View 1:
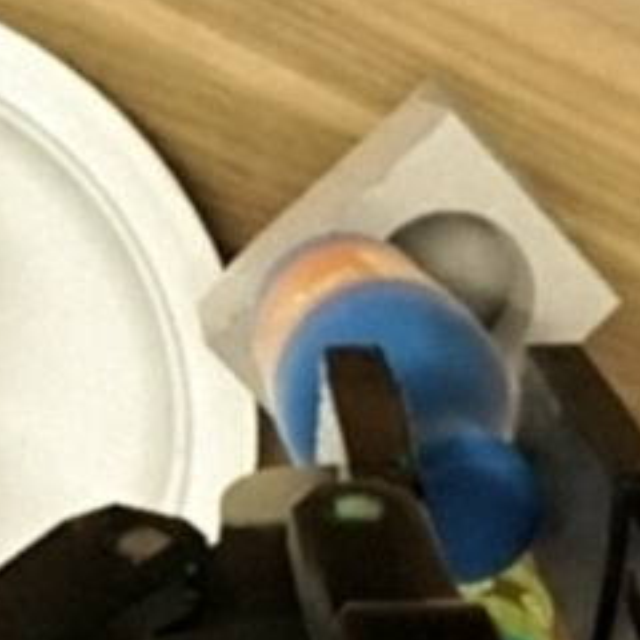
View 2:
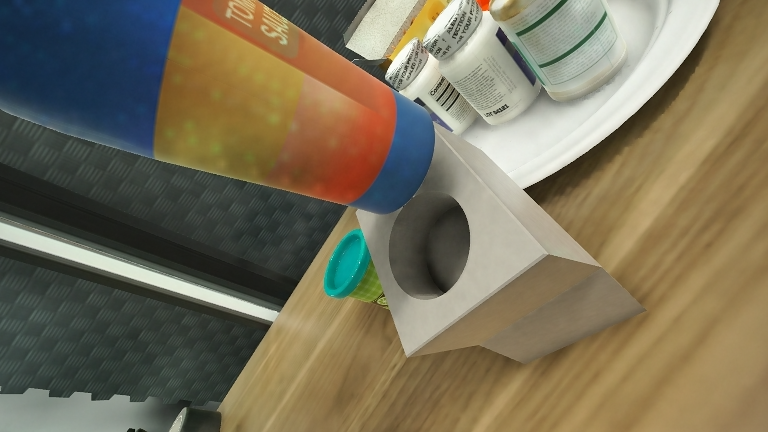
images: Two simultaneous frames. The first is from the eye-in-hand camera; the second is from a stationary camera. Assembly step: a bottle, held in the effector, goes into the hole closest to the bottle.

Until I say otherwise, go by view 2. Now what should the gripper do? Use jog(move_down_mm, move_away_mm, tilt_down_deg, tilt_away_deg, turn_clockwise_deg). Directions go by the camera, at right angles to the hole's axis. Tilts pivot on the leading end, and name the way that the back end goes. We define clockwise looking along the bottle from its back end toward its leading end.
jog(21.4, -6.5, 0, 1, 0)
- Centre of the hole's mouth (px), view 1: x=448, y=299
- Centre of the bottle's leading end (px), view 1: x=341, y=322
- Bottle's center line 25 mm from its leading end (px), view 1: x=361, y=352
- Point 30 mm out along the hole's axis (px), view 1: x=483, y=333
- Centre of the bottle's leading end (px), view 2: x=394, y=161
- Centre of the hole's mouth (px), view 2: x=423, y=243
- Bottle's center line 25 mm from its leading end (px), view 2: x=315, y=127
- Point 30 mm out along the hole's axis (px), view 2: x=337, y=227
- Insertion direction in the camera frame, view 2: [0.78, 0.19, 0.59]
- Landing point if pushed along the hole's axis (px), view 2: x=428, y=175
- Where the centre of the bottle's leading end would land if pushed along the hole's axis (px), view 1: x=331, y=305
